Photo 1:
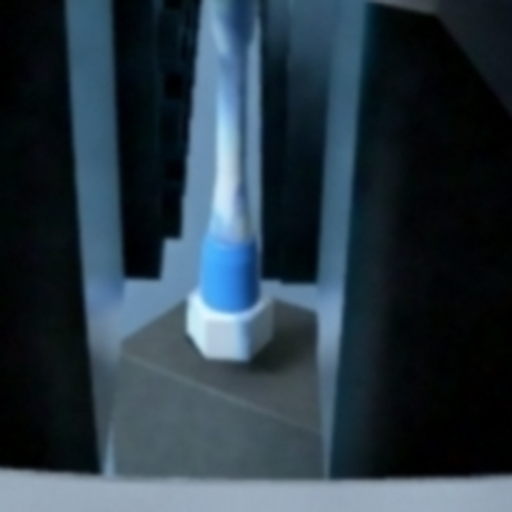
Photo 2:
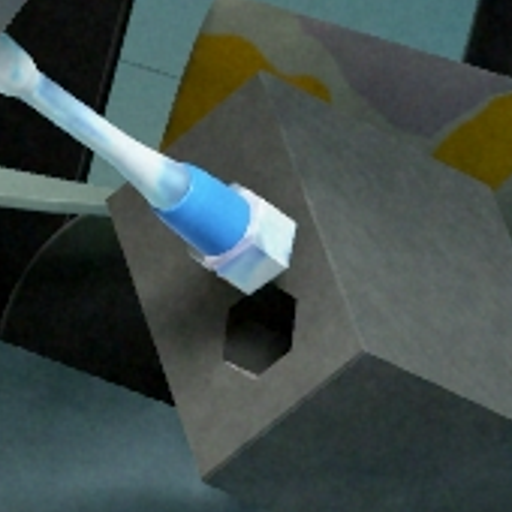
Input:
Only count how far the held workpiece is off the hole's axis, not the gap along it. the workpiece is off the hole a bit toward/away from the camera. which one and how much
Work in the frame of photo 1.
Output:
toward, 6.9 mm
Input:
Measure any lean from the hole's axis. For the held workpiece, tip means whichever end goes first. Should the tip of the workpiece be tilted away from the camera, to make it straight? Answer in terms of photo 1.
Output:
No
